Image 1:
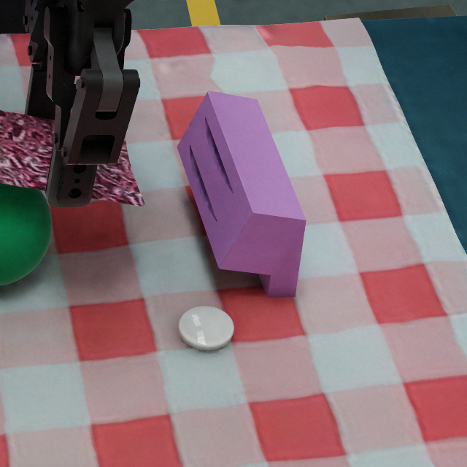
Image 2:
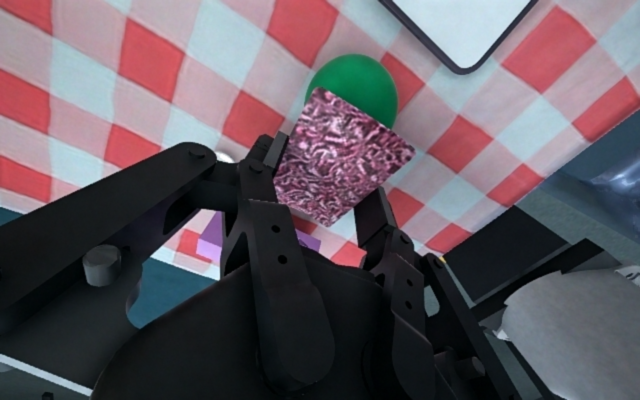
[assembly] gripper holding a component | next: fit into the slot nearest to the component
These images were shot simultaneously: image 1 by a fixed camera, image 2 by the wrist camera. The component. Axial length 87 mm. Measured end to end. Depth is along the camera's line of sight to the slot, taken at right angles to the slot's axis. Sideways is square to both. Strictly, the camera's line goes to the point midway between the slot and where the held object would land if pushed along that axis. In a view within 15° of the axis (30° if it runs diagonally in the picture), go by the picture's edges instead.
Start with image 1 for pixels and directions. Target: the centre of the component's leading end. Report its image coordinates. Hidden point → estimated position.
(134, 171)
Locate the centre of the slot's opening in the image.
(200, 185)
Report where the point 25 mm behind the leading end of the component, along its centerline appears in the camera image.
(90, 163)
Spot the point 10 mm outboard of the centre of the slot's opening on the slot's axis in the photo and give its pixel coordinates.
(184, 183)
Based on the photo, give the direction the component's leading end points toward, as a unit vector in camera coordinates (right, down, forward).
[0.87, 0.14, 0.47]
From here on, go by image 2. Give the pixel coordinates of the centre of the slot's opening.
(279, 230)
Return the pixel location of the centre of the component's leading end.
(295, 210)
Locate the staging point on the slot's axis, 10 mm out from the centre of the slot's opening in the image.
(283, 225)
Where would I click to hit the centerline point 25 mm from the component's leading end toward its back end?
(310, 192)
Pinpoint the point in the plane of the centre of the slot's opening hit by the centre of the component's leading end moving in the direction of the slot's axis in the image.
(277, 234)
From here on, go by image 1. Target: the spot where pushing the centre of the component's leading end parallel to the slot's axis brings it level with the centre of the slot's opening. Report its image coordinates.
(203, 181)
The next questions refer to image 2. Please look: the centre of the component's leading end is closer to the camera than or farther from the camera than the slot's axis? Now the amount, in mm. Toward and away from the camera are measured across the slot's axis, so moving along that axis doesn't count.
3.8 mm closer
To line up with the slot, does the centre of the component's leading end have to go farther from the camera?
Yes
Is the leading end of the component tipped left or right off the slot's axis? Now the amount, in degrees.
1 deg left
